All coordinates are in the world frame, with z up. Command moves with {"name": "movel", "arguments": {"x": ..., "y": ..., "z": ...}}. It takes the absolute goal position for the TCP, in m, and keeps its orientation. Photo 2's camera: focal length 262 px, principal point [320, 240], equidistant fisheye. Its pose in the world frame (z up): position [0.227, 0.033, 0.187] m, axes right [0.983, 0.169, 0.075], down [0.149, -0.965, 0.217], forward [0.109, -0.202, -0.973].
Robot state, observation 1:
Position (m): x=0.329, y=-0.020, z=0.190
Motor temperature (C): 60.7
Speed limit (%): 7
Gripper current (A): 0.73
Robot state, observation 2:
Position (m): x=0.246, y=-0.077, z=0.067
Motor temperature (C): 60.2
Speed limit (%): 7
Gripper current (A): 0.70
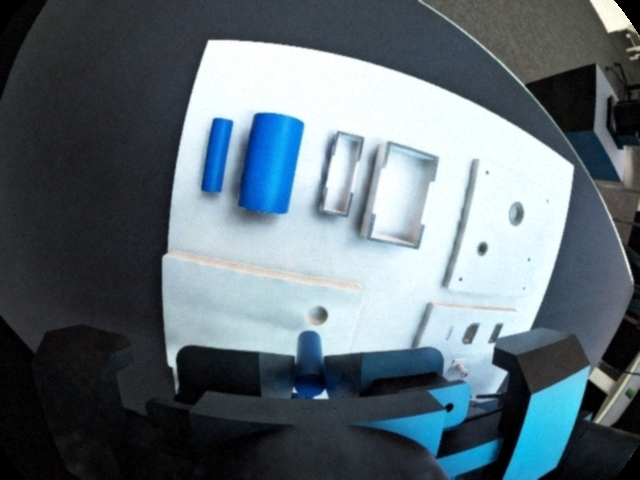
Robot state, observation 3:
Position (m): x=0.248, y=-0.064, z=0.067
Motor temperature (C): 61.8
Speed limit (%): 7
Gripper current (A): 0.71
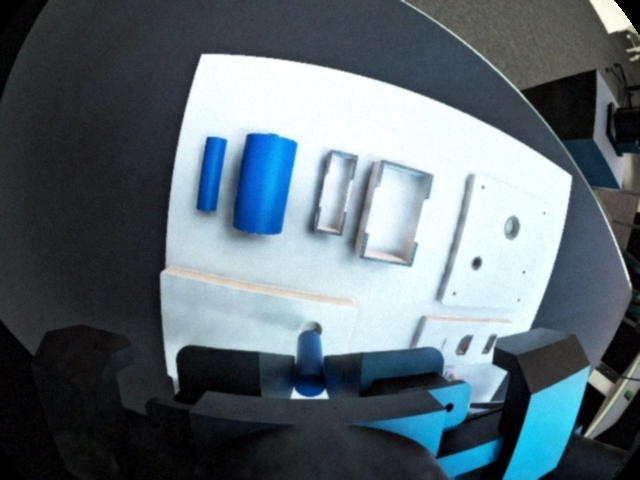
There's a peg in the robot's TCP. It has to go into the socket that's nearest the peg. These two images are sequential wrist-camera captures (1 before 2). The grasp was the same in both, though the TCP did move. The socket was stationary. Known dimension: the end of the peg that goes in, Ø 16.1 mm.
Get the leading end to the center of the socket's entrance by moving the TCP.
{"name": "movel", "arguments": {"x": 0.250, "y": -0.068, "z": 0.048}}
